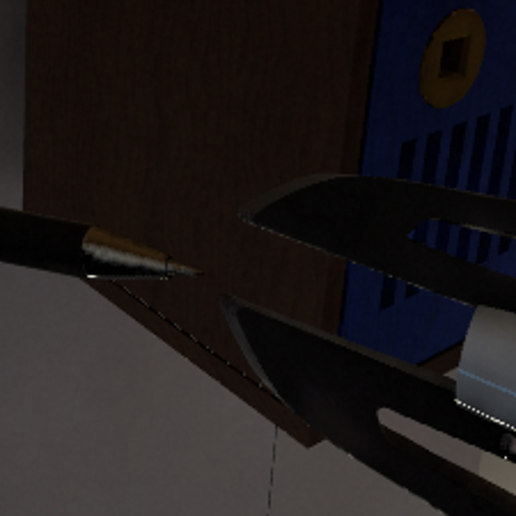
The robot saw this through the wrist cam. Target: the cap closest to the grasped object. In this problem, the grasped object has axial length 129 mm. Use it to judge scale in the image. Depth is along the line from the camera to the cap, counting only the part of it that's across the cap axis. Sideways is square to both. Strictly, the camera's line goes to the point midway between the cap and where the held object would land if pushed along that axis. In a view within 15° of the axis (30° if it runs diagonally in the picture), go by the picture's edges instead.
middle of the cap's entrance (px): (472, 353)
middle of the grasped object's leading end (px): (203, 274)
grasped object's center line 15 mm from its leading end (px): (77, 249)
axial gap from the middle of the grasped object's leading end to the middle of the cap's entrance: 0.023 m
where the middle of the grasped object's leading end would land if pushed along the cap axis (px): (473, 385)

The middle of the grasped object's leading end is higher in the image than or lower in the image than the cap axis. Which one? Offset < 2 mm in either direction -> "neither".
lower

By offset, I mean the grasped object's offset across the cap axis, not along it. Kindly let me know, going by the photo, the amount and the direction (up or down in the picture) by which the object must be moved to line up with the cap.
Up, 3 mm

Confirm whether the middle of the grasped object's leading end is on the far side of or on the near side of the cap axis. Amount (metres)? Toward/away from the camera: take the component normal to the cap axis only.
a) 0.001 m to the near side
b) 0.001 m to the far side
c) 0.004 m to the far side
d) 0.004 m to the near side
c

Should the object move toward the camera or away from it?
toward

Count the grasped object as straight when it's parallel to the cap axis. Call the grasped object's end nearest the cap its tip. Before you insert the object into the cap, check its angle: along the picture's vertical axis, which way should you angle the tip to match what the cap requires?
Down

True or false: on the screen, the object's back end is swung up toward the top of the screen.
False
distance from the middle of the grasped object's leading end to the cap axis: 0.005 m
